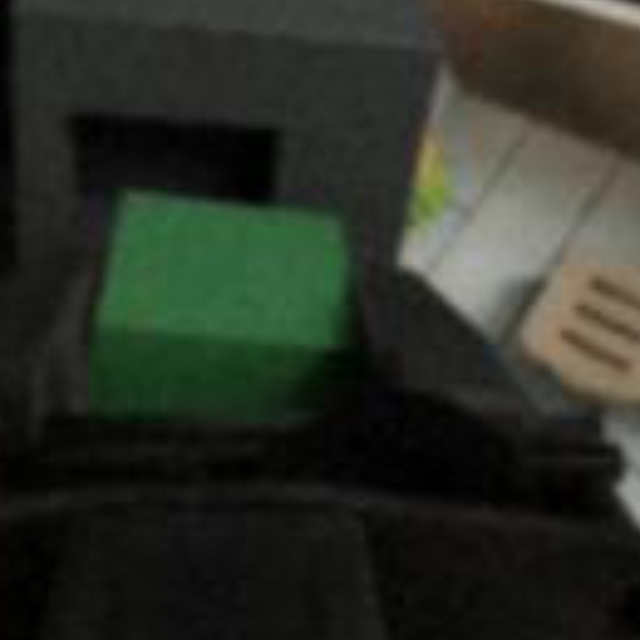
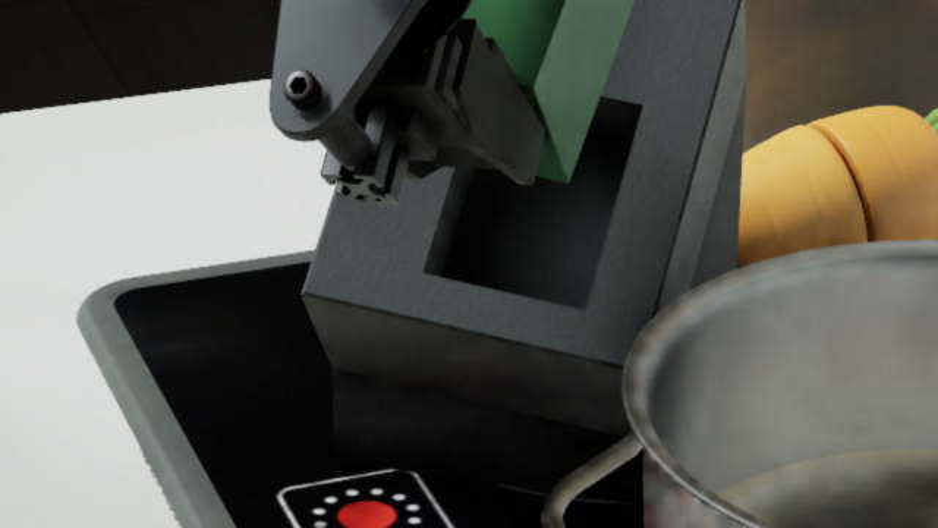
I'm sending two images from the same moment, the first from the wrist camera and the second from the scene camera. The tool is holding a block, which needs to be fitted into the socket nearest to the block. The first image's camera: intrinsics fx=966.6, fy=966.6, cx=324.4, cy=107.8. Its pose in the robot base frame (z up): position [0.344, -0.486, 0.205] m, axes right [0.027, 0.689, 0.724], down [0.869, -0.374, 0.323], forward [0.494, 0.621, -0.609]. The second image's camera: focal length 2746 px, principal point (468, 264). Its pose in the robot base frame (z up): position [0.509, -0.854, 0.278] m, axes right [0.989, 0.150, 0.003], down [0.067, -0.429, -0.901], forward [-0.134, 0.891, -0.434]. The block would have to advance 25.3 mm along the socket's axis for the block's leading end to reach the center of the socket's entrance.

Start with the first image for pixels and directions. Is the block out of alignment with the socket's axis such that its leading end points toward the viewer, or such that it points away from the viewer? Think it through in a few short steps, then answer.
If it were straight, the block would be seen about 39° from end-on
It's seen about 33° from end-on
Its rear end leans 39 - 33 = 6° toward the viewer, so its leading end points away from the viewer
Answer: Away
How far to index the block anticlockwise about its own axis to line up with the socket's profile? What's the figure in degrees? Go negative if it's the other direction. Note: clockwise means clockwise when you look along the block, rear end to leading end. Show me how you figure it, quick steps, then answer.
Across its leading end, its midline runs from (115, 255) to (325, 279)
Matched to the socket, that would run from (114, 260) to (326, 274)
So it's rolled about 3° clockwise
Answer: +3
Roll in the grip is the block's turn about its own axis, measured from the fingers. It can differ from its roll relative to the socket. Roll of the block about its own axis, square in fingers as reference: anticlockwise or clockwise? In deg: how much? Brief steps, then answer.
Across its leading end, its midline runs from (115, 255) to (325, 279)
Square in the fingers, that would run from (114, 265) to (326, 269)
So it's rolled about 7° clockwise
Answer: 7° clockwise
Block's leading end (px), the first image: (221, 267)
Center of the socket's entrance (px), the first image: (169, 187)
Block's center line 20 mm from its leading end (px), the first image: (219, 337)
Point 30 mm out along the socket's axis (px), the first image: (156, 285)
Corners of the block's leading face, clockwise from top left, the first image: (123, 189), (339, 216), (311, 338), (107, 316)
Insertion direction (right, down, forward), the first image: [-0.07, -0.49, 0.87]
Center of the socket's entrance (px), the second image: (533, 188)
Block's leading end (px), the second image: (533, 75)
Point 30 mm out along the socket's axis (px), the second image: (520, 120)
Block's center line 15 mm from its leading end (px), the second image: (518, 35)
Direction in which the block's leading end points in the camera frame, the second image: [0.19, 0.39, 0.90]
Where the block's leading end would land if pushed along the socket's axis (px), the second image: (543, 134)
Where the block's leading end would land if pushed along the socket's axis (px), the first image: (225, 187)
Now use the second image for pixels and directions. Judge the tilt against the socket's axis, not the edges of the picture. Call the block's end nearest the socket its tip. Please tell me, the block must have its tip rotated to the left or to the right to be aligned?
To the left.
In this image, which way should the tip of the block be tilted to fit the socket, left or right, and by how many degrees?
Left, 5 degrees
